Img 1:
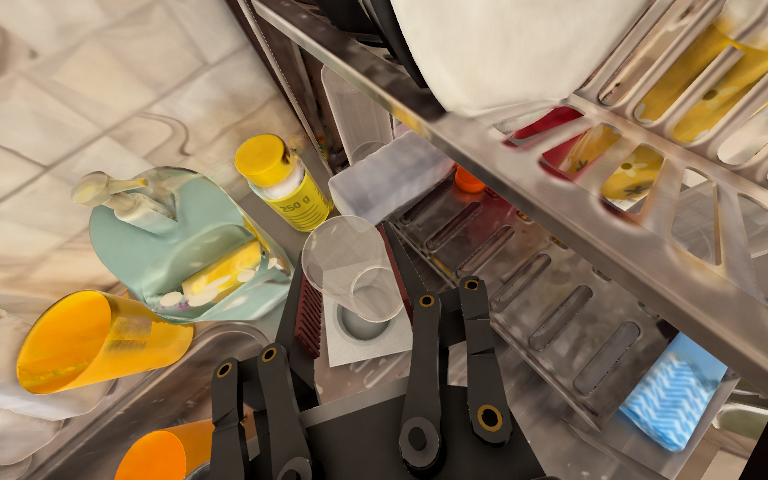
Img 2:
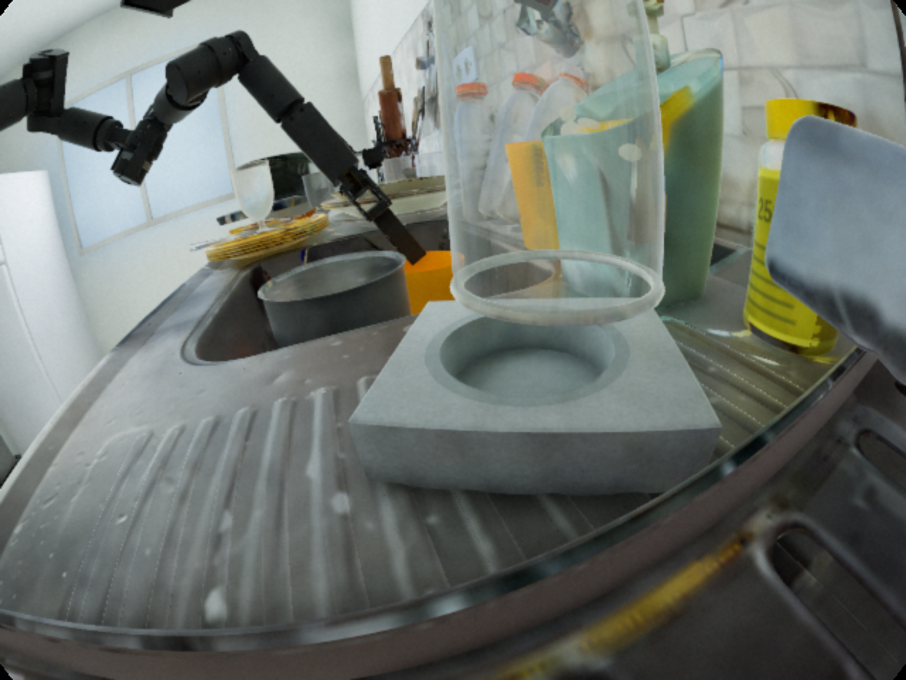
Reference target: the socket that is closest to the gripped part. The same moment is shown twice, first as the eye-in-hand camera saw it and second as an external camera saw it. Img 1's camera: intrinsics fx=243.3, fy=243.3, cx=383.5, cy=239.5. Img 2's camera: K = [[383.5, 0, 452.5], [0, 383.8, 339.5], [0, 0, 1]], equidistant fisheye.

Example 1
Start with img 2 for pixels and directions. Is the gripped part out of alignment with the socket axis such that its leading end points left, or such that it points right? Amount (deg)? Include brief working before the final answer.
Leading end at [557, 284]
50 mm back along its center line: [549, 104]
If it were straight, that would be at [546, 103]
The difference has a component of 2.7 px right
At about 3.86 px/mm, that's 2.7 / 3.86 = 0.7 mm
Its tail end leans asin(0.7 / 50) = 1° that way, so its leading end points left
Answer: 1° left
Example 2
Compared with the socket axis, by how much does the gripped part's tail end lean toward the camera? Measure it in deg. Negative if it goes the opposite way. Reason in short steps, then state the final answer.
If it were straight, the gripped part would be seen about 71° from end-on
It's seen about 72° from end-on
Its tail end leans 72 - 71 = 1° away from the camera, so its leading end points toward the camera
Answer: -1
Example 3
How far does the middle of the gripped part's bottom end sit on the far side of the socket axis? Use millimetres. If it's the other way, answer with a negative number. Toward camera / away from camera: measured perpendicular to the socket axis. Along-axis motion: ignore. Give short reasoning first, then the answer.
Img 2: leading end at [557, 284], socket at [526, 344]
Img 1: leading end at [377, 292], socket at [364, 310]
Let g be the gap along the axis, d the offset away from img 2's camera, and s the offset to the right in img 2
s ≈ 10.3 mm
In img 2 it looks 16.5 mm out along the axis: 0.88 g + 0.47 d - 0.02 s = 16.5
In img 1 it looks -22.7 mm across the axis (down is positive): 0.63 d - 0.77 s = -22.7
Solving: g = 31.5 mm, d = -23.4 mm
Answer: -23.4
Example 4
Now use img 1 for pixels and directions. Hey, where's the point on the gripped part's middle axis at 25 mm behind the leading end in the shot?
[373, 287]
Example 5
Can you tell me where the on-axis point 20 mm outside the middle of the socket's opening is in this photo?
[360, 308]
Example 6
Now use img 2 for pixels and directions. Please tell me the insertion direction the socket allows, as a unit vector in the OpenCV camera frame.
[0.11, 0.89, 0.45]
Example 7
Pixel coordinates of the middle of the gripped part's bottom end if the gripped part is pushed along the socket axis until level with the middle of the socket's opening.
[556, 378]
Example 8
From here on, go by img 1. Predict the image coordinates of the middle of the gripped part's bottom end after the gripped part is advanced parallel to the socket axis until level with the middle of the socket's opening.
[381, 297]
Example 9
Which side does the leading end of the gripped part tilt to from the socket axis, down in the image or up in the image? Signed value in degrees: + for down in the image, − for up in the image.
1
